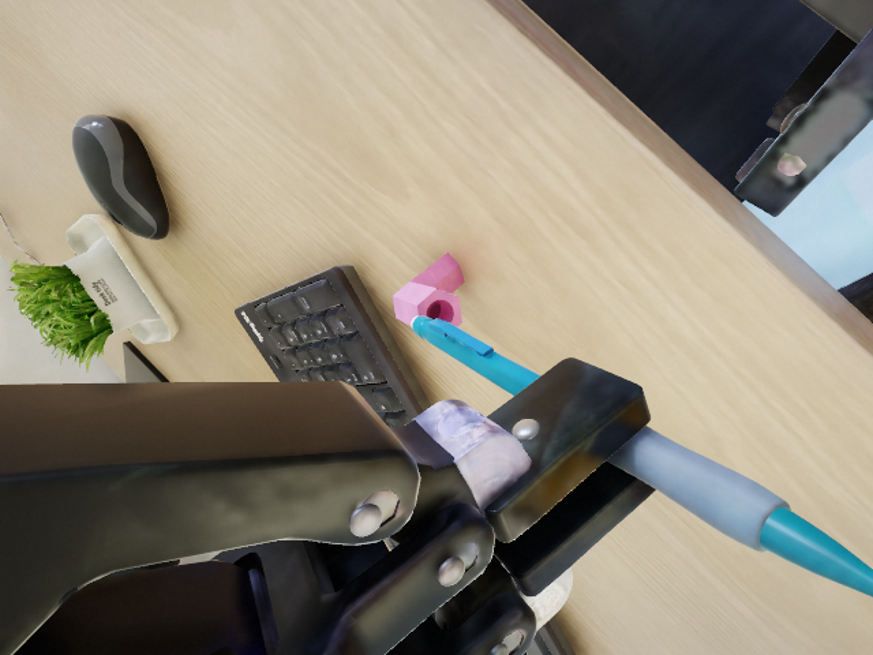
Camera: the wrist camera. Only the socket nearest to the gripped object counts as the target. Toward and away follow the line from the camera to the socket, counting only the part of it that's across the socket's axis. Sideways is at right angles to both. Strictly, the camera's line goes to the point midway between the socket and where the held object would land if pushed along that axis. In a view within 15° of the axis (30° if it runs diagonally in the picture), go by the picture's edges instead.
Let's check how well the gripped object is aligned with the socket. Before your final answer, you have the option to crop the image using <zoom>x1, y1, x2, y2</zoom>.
<zoom>340, 220, 480, 360</zoom>
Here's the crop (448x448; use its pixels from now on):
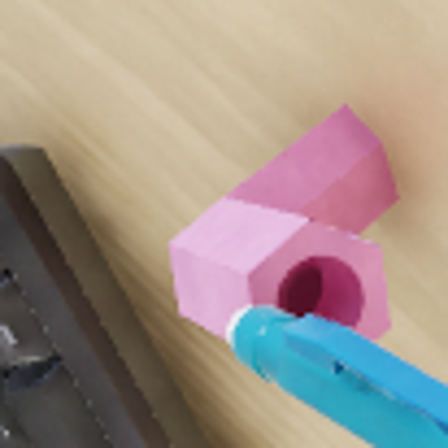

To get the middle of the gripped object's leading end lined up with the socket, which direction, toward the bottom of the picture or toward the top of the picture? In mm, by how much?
Up, 6.9 mm

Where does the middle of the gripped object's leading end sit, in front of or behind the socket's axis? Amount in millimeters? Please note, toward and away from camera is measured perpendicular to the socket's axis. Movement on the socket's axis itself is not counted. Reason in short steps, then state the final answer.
Leading end at (249, 330), socket at (320, 301)
Gap along the axis ≈ 1.2 mm
Pushed straight in, it lands at (246, 328)
Its miss has a component of 56.8 px toward the viewer
Scale that way ≈ 7.52 px/mm
Offset = 56.8 / 7.52 = 7.6 mm
So: In front, 7.6 mm

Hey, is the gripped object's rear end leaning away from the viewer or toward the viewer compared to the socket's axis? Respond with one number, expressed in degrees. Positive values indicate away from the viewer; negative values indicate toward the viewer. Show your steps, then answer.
Leading end at (249, 330)
30 mm back along its center line: (361, 394)
If it were straight, that would be at (335, 373)
The difference has a component of 33.5 px away from the viewer
At about 8.71 px/mm, that's 33.5 / 8.71 = 3.8 mm
Its rear end leans asin(3.8 / 30) = 7° that way, so its leading end points toward the viewer
So: 7
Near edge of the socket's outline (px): (280, 283)
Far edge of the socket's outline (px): (359, 319)
